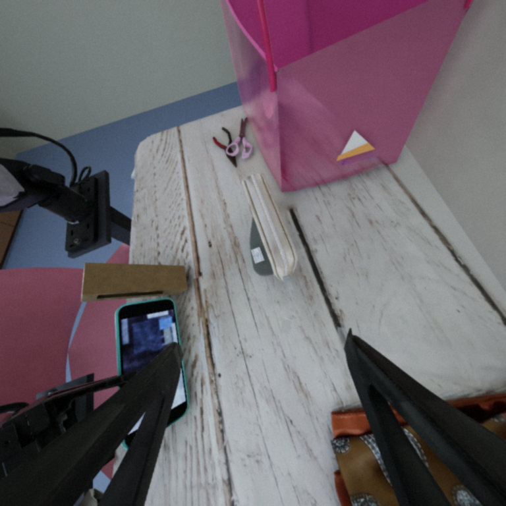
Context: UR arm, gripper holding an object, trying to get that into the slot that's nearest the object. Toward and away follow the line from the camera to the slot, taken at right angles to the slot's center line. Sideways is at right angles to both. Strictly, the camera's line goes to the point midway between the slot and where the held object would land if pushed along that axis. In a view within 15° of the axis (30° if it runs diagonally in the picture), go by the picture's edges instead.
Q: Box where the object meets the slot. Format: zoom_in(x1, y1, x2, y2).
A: zoom_in(70, 250, 210, 390)
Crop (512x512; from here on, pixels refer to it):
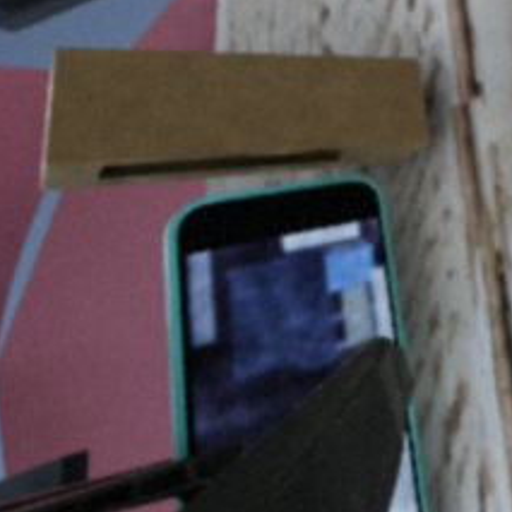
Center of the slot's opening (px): (236,163)
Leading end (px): (281,187)
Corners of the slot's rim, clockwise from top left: (102,165), (351,149), (339,160), (97,178)
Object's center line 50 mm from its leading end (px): (294,314)
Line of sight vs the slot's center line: 73.1°
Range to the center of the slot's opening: 32.1 cm
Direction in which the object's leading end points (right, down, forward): [-0.27, -0.92, 0.29]
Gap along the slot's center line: 11.0 mm
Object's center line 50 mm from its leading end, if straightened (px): (288,315)
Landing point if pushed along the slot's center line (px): (280,161)
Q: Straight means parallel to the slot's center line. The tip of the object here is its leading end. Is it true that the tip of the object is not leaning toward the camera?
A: No
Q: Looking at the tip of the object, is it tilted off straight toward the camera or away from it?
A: Toward
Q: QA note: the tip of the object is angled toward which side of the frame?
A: Left
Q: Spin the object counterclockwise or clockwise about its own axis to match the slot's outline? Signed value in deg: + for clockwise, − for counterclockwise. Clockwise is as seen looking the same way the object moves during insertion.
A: -0.2
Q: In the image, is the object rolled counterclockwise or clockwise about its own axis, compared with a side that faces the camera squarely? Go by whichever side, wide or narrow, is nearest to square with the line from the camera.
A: Clockwise
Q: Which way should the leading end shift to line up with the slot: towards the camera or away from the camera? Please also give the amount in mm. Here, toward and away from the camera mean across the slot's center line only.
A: Hard to tell from this view: somewhere between 11.0 mm towards and 3.0 mm away. I'd look again from closer, or from another side.
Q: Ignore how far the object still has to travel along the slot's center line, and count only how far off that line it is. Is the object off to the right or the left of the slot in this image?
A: The right
